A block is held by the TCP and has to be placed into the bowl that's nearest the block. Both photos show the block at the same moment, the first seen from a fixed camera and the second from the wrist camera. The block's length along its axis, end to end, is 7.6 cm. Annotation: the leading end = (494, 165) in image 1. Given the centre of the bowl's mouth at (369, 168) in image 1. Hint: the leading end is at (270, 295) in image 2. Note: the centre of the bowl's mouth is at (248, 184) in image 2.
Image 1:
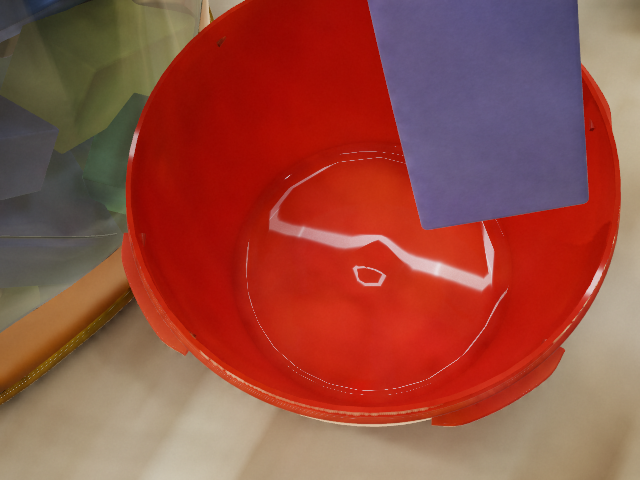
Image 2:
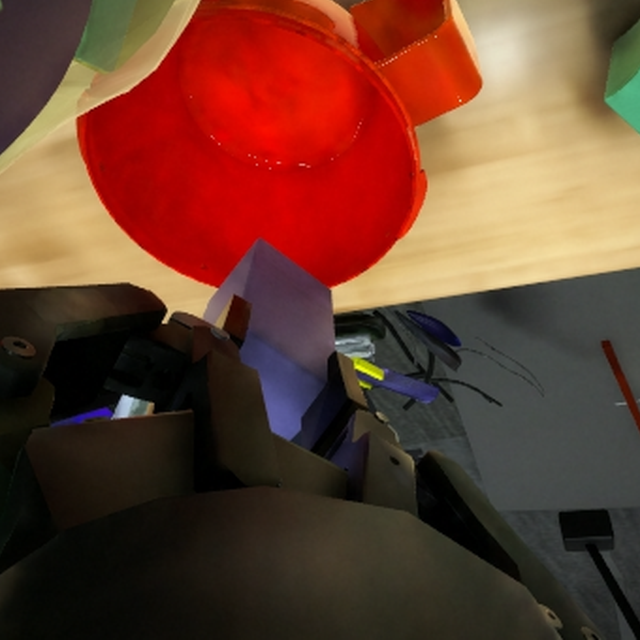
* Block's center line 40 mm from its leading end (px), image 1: (472, 26)
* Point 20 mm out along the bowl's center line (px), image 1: (368, 133)
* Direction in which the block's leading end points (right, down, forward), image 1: [0.24, 0.67, 0.70]
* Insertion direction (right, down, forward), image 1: [0.06, 0.38, 0.92]
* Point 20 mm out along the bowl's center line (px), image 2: (239, 215)
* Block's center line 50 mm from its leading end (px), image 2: (258, 356)
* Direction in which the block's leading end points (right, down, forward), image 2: [0.02, -0.42, 0.91]
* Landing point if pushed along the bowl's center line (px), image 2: (281, 243)
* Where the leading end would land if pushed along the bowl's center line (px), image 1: (481, 219)

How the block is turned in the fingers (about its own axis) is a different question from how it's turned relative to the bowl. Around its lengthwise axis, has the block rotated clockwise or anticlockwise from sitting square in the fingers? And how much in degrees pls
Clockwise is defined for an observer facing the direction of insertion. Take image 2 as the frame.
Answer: Clockwise, 7°

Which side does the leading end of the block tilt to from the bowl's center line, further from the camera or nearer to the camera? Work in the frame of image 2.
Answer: Further

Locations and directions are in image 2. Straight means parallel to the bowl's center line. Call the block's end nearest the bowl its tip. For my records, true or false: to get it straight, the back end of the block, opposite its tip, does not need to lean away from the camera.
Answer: False

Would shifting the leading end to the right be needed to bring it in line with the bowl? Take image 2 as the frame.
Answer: No

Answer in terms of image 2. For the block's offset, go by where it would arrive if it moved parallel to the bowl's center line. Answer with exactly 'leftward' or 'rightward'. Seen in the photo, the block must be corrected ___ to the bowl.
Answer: leftward

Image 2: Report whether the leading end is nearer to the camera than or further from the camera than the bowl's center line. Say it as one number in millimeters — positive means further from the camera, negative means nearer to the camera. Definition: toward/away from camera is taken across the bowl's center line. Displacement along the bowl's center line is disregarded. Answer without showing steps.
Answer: +27.5

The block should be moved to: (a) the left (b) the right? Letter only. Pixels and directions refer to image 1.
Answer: a

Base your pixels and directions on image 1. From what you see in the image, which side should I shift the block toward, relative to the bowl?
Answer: The left
